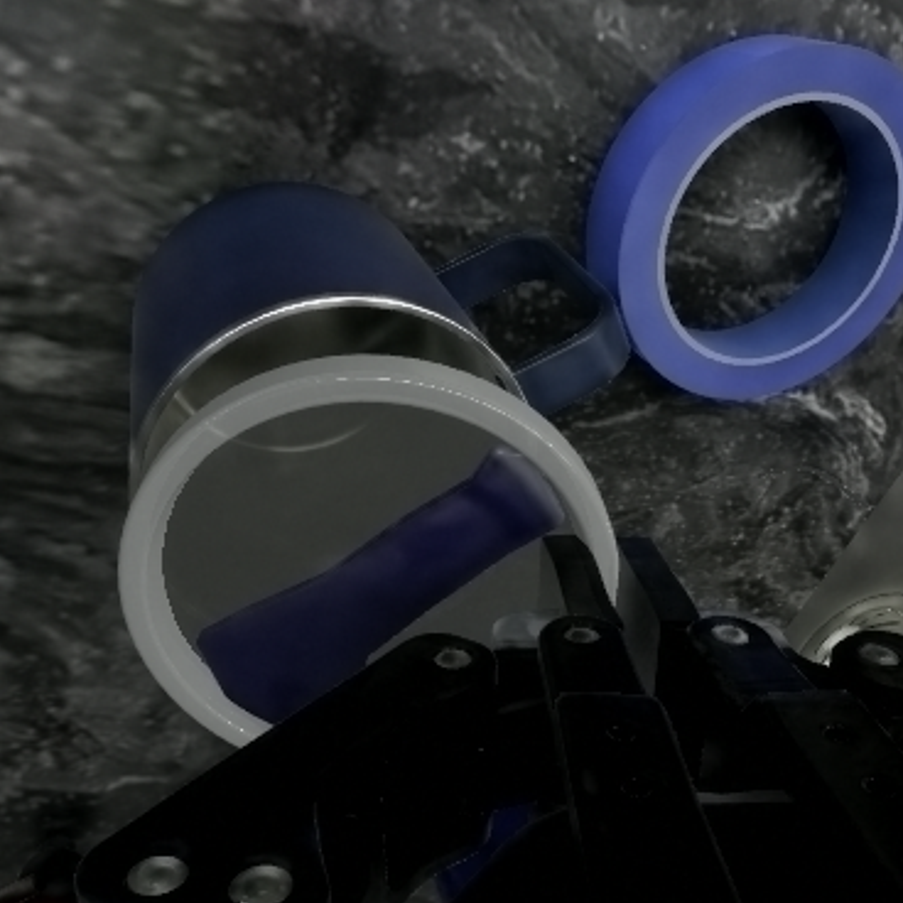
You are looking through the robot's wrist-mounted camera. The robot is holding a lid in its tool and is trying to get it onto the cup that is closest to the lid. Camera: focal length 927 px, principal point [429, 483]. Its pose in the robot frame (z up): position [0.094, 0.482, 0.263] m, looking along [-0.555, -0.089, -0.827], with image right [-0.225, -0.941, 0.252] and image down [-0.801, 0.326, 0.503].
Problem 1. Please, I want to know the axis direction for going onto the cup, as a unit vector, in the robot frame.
[0.00, 0.00, -1.00]
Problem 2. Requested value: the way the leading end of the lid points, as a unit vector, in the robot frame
[-0.08, -0.23, -0.97]
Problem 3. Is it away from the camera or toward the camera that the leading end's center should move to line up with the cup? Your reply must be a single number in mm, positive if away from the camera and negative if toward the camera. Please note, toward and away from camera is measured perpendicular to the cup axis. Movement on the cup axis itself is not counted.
-1.2
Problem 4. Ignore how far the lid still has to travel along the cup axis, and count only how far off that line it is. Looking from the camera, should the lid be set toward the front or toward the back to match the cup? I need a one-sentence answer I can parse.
It should be set toward the front.
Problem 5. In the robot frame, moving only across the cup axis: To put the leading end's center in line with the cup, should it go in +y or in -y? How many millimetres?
-y, 0.1 mm
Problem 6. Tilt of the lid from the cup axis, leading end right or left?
right
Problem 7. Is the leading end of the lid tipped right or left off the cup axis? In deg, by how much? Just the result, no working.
right, 13.1°
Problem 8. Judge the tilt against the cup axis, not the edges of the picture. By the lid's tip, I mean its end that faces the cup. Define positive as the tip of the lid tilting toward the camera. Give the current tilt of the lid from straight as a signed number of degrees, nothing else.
-4.7
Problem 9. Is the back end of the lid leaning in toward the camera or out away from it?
toward
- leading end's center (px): [372, 577]
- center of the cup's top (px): [344, 494]
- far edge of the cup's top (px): [395, 641]
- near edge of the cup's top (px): [280, 306]
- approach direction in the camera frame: [-0.25, -0.50, 0.83]
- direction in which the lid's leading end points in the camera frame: [-0.01, -0.50, 0.87]
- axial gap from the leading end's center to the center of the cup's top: 28.4 mm
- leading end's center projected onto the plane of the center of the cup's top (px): [345, 499]
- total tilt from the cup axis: 13.9°
